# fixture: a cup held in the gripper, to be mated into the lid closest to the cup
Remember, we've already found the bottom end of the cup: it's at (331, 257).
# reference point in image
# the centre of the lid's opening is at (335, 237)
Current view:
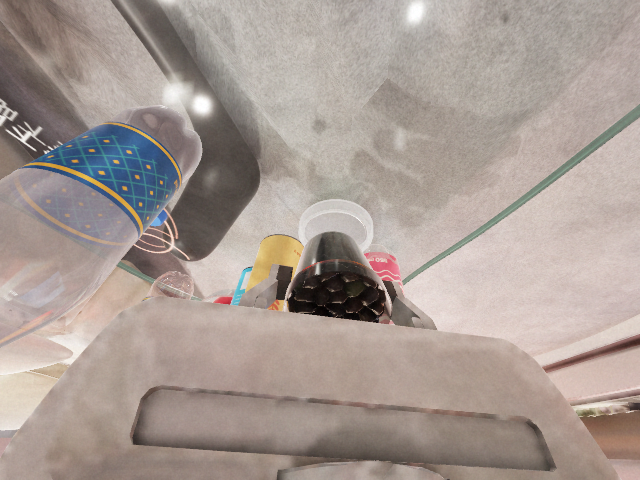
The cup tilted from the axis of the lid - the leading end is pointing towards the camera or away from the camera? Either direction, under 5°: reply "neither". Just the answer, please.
Away

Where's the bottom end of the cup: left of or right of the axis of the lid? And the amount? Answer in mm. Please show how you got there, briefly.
Leading end at (331, 257), lid at (335, 237)
Gap along the axis ≈ 23.3 mm
Pushed straight in, it lands at (332, 237)
Its miss has a component of 2.9 px left
Scale that way ≈ 1.08 px/mm
Offset = 2.9 / 1.08 = 2.7 mm
Answer: Left, 2.7 mm

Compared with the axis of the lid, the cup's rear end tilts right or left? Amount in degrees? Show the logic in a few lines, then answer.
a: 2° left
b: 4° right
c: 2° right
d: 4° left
Leading end at (331, 257)
50 mm back along its center line: (335, 296)
If it were straight, that would be at (329, 312)
The difference has a component of 5.7 px right
At about 1.45 px/mm, that's 5.7 / 1.45 = 3.9 mm
Its rear end leans asin(3.9 / 50) = 4° that way, so its leading end points left
Answer: b
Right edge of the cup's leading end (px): (360, 257)
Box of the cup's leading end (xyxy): [302, 230, 360, 280]
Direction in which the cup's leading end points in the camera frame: [-0.01, -0.46, 0.89]
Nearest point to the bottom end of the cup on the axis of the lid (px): (334, 256)
